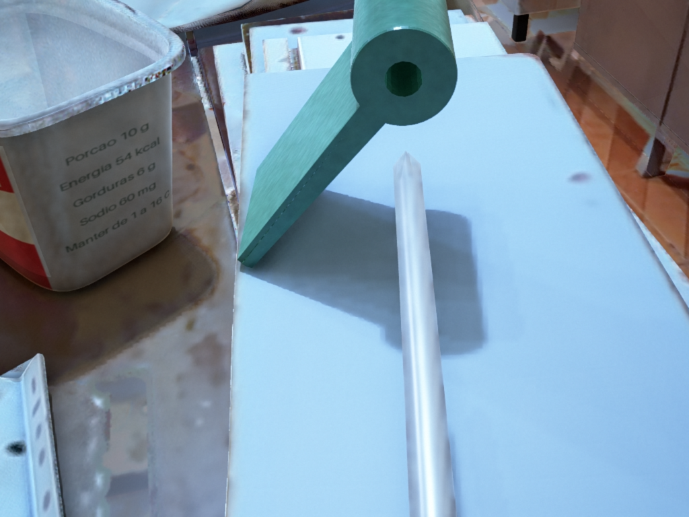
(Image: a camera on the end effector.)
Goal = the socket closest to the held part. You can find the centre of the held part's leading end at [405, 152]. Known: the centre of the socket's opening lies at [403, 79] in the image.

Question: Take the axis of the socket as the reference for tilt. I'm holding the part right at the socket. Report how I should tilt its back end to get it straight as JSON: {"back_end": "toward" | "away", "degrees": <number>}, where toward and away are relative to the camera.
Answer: {"back_end": "away", "degrees": 2}
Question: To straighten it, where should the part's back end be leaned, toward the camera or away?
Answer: It should be leaned away from the camera.
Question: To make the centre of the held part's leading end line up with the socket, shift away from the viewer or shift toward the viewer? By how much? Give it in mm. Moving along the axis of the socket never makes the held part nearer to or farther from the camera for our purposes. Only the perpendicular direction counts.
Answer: Toward, 3.2 mm
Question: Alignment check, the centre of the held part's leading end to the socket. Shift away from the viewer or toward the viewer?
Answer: Toward
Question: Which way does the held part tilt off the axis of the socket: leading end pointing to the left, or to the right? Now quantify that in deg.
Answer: Left, 1°
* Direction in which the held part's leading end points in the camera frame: [0.03, -0.60, 0.80]
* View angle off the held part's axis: 29°
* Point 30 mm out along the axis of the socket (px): [407, 159]
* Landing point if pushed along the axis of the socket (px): [402, 93]
